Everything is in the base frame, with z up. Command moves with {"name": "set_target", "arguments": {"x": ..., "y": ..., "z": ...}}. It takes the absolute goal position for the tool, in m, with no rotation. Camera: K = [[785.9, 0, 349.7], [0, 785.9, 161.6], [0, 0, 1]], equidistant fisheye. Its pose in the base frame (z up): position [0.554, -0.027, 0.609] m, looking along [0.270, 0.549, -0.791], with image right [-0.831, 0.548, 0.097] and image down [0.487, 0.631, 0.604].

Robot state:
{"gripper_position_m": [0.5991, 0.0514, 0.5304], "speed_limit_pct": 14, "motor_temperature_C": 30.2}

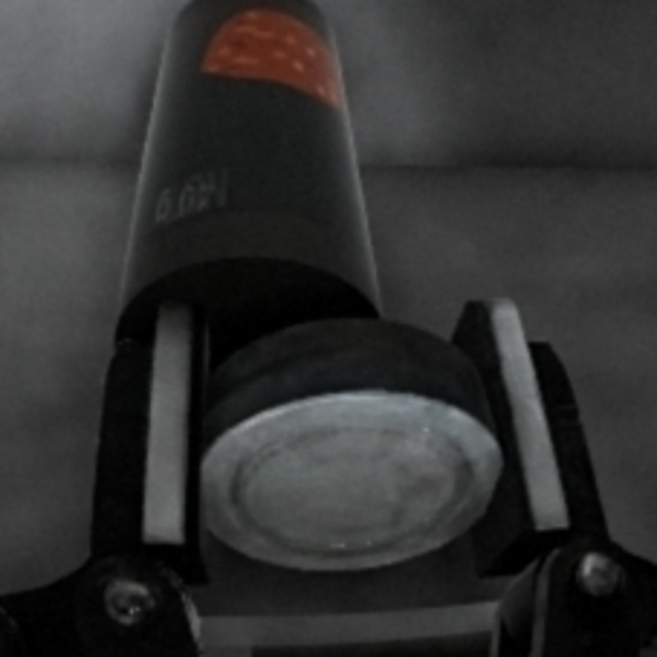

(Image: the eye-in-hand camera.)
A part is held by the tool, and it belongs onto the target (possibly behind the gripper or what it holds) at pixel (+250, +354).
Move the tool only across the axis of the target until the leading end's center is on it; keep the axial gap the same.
{"name": "set_target", "arguments": {"x": 0.6081, "y": 0.0427, "z": 0.5304}}
